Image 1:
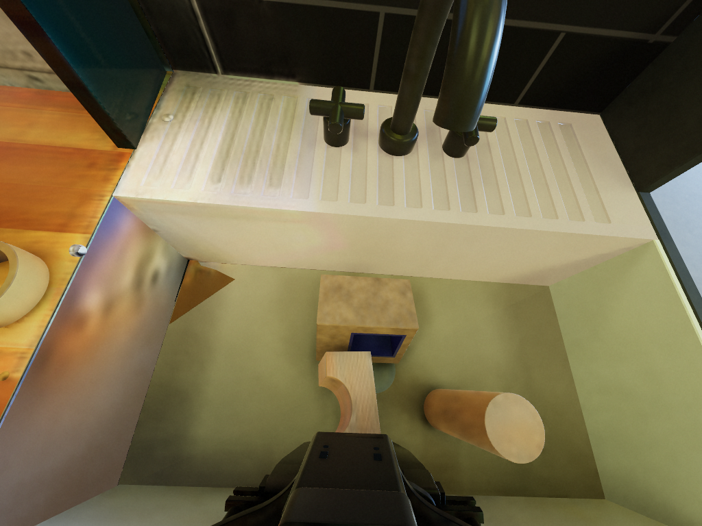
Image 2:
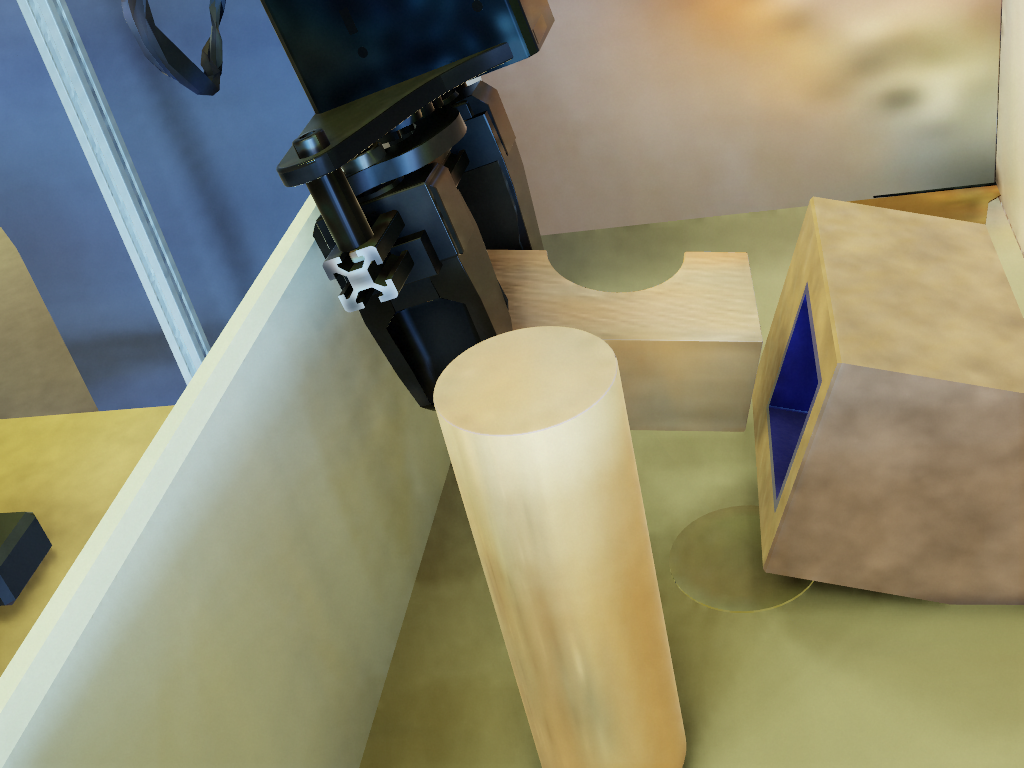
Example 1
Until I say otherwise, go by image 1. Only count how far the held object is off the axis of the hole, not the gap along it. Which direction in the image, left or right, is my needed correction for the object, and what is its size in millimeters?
Right, 21.2 mm
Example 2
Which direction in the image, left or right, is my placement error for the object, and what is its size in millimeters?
Left, 21.2 mm
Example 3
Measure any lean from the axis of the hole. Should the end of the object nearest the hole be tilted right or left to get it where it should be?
right
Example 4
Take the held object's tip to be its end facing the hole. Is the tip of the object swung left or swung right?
It's swung left.
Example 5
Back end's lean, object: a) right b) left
a
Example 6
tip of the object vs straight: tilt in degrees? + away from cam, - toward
-8°
